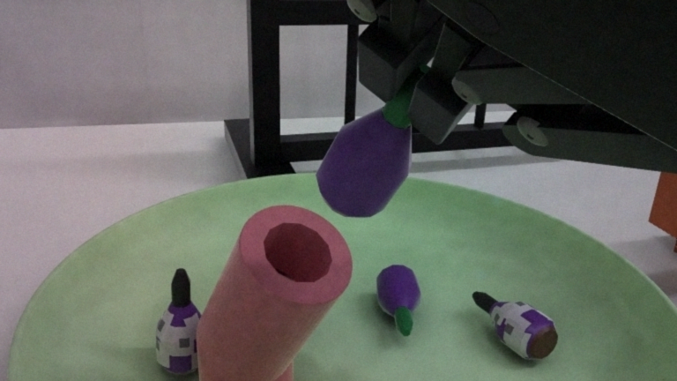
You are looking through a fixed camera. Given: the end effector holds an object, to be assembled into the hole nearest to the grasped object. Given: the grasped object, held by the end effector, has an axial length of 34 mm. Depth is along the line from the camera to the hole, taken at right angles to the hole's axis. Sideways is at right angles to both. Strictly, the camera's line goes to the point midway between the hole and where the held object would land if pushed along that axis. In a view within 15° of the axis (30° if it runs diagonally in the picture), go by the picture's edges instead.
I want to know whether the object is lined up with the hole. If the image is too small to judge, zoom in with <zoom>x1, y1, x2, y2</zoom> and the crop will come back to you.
<zoom>70, 1, 450, 381</zoom>
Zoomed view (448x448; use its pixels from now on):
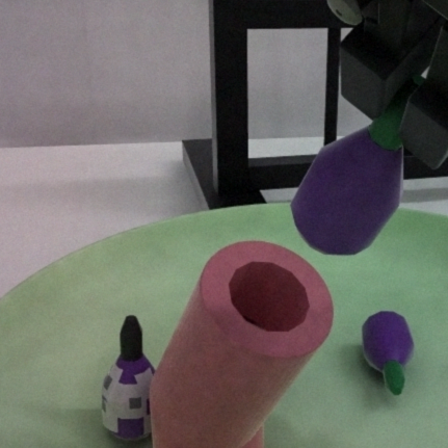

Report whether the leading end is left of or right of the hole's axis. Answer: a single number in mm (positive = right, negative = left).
2.5

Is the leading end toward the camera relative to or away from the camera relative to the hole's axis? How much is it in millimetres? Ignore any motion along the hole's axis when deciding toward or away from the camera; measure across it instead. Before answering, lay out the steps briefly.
Leading end at (324, 231), hole at (269, 295)
Gap along the axis ≈ 28.0 mm
Pushed straight in, it lands at (269, 319)
Its miss has a component of 20.3 px toward the camera
Scale that way ≈ 3.87 px/mm
Offset = 20.3 / 3.87 = 5.2 mm
So: toward, 5.2 mm

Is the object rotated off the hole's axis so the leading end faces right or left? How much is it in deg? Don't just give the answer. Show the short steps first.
Leading end at (324, 231)
30 mm back along its center line: (407, 102)
If it were straight, that would be at (406, 101)
The difference has a component of 1.9 px right
At about 6.98 px/mm, that's 1.9 / 6.98 = 0.3 mm
Its rear end leans asin(0.3 / 30) = 1° that way, so its leading end points left
So: left, 1°

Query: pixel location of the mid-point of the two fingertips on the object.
(425, 93)

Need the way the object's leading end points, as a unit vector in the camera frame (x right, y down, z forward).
[-0.39, 0.62, 0.68]

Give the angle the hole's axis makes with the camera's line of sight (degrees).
41°

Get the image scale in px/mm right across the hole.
4.9
